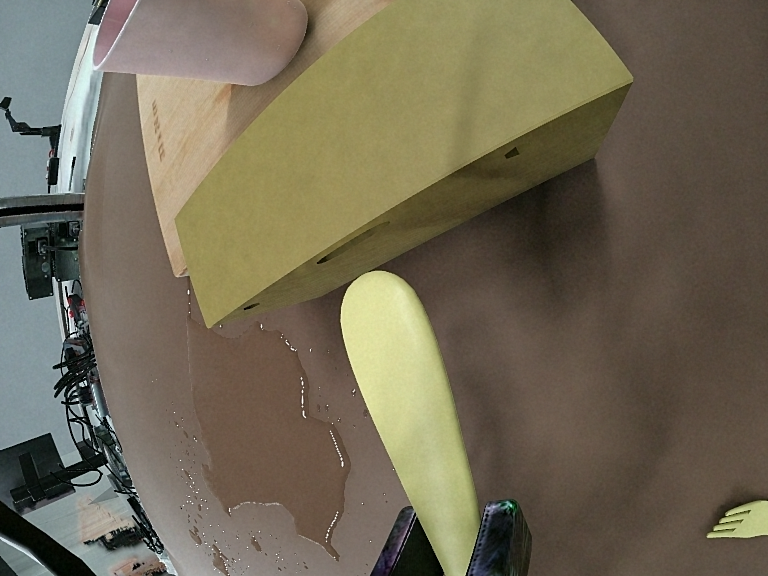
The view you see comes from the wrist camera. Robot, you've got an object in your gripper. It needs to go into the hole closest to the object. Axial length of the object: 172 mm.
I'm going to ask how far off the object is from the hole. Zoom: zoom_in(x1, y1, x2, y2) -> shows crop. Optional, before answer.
zoom_in(210, 166, 620, 576)
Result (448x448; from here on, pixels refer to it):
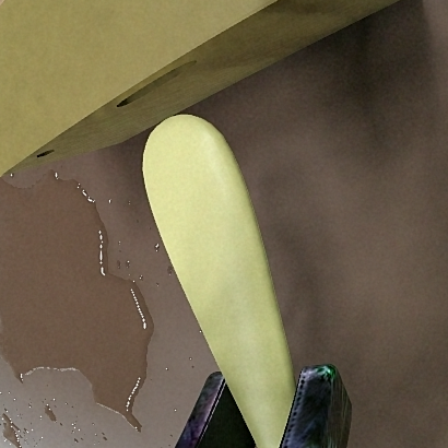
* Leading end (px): x=168, y=118
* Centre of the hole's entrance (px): x=154, y=85
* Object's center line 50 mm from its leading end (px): x=242, y=337
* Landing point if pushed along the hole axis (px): x=153, y=82
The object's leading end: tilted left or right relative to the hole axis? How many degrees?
Right, 5.3°
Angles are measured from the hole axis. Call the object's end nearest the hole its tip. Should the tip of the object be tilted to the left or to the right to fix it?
The tip should be tilted to the left.
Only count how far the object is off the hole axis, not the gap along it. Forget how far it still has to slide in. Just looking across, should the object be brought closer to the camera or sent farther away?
farther away
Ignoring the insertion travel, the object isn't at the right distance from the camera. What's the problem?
It's too close to the camera.
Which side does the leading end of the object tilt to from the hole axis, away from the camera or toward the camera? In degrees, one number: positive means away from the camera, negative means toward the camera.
7.8
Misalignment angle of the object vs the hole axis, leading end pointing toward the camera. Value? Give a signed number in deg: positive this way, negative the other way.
-7.8
